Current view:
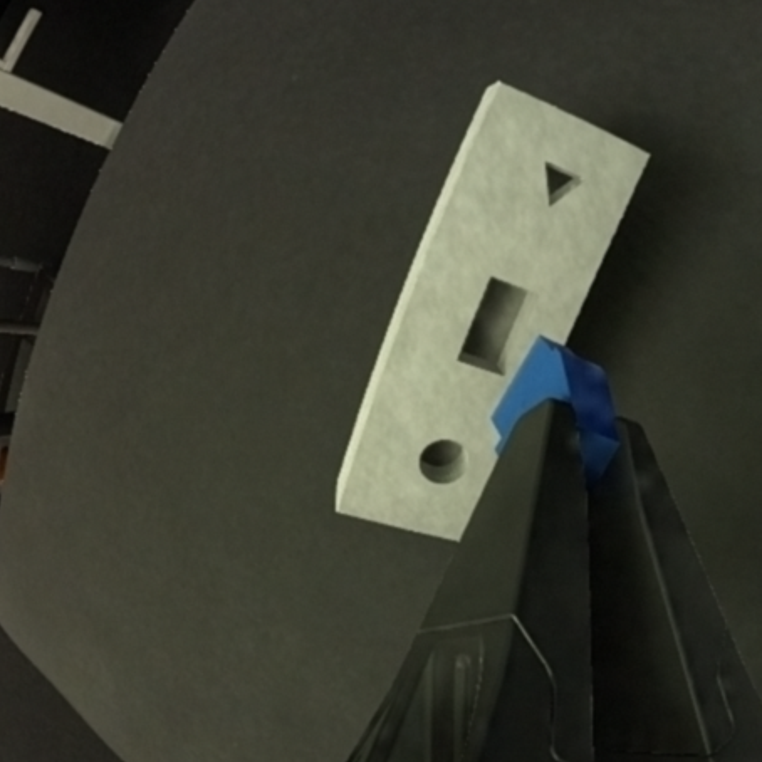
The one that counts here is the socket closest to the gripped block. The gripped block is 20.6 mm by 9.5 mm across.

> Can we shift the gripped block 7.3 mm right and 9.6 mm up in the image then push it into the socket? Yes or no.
No. That move goes the wrong way. Swing the gripped block's rear end 5° left and 7° up in the image, pivoting on its leading end. Turn it 6° counterclockwise, as seen from its rear end. Move the gripped block 7.3 mm right and 9.6 mm down in the image. Then push it straight in.
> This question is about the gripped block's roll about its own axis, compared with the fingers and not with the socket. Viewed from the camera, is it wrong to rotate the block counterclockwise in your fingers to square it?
No
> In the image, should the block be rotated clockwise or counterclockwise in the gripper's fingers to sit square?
counterclockwise
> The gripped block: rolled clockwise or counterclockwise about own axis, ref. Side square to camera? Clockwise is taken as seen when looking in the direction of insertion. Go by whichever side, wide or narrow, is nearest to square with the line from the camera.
Counterclockwise
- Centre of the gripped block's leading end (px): (528, 383)
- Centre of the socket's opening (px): (497, 327)
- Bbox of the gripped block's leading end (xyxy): [490, 334, 568, 429]
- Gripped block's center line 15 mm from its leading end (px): (558, 424)
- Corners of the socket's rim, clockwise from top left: (490, 276), (539, 294), (504, 376), (456, 360)
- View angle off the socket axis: 19°
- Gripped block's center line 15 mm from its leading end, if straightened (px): (550, 415)
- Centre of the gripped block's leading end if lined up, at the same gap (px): (568, 426)
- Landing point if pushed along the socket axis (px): (471, 297)
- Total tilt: 9°
